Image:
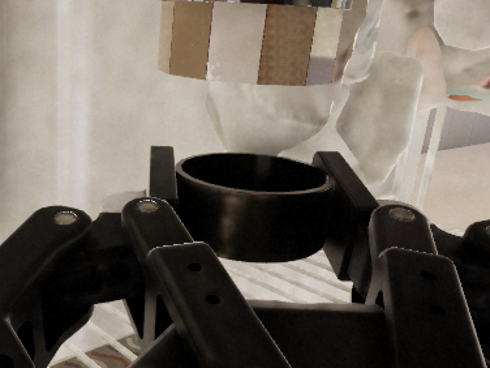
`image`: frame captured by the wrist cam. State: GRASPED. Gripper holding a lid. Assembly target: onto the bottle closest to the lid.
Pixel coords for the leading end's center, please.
[252, 170]
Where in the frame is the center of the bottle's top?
[243, 75]
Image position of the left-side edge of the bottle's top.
[159, 69]
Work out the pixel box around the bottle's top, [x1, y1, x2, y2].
[159, 66, 331, 85]
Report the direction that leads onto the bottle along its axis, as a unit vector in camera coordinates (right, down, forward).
[0.05, -0.94, -0.33]
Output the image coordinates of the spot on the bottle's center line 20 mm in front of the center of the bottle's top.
[233, 161]
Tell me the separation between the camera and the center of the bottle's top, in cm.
12.9 cm
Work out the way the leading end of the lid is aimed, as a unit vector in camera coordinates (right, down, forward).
[0.03, -0.94, -0.33]
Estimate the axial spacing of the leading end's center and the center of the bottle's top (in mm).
27.6 mm
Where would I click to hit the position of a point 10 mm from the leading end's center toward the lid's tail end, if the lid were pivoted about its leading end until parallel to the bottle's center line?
[248, 204]
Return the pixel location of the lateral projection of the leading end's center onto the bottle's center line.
[229, 191]
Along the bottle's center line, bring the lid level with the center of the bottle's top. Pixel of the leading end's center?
[265, 69]
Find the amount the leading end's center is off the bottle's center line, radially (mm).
23.8 mm
